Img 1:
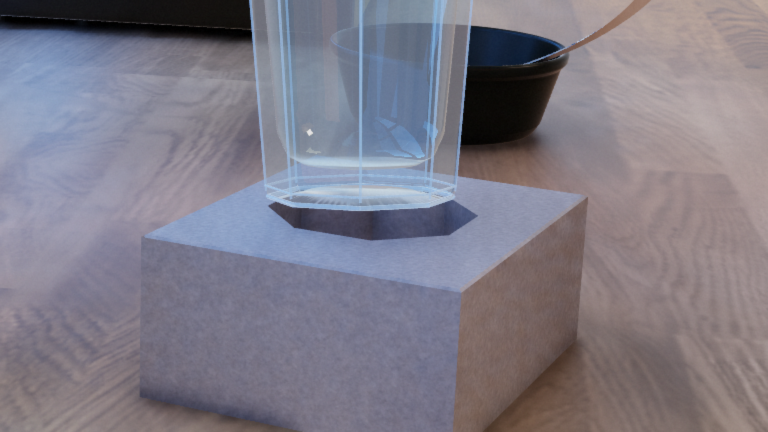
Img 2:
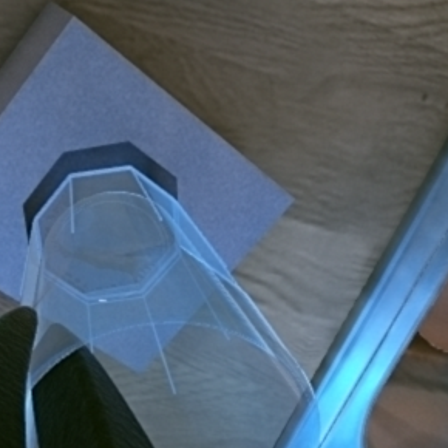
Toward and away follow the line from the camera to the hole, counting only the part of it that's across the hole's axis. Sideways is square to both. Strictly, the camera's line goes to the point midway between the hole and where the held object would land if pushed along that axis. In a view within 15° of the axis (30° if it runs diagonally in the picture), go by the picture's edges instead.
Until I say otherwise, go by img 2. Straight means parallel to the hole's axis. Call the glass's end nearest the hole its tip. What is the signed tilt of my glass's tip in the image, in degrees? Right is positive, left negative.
7°
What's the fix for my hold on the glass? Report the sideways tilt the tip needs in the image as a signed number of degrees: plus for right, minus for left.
-7°
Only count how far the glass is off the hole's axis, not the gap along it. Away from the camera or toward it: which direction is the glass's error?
Away from the camera.
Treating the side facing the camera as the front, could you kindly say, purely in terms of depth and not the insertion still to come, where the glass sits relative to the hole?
Behind it
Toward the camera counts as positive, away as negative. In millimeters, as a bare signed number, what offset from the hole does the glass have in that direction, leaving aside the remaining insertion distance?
-4
